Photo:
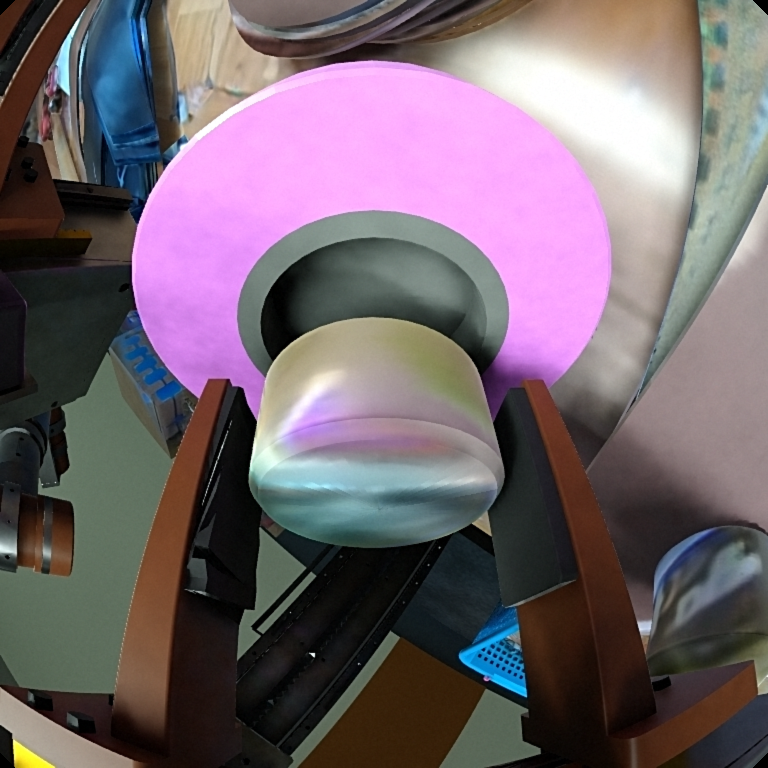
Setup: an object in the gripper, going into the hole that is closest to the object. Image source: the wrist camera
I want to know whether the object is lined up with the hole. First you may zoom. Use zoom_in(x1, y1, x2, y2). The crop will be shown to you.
zoom_in(190, 190, 630, 630)
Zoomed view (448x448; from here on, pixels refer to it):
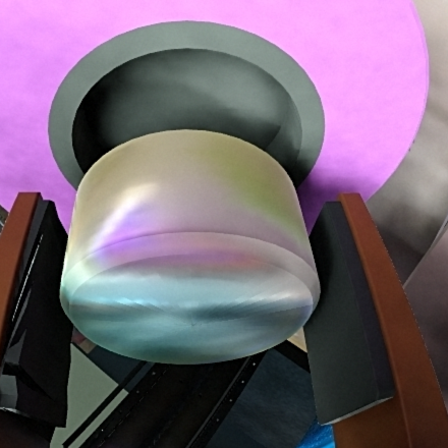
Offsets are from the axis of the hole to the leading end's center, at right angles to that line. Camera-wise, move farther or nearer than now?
Nearer
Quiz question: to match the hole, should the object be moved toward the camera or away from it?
Toward it
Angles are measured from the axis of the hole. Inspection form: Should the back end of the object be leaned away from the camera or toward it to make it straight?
The back end should be leaned 7° away from the camera.
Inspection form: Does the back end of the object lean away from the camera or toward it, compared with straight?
The back end leans 7° toward the camera.
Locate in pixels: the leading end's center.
(187, 224)
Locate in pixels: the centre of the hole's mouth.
(188, 153)
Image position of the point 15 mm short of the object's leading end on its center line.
(189, 287)
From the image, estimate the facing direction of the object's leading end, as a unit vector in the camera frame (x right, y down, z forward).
[-0.04, -0.72, 0.69]
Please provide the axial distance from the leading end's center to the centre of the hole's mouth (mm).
12.3
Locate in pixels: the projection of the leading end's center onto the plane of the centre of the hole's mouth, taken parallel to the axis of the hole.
(185, 179)
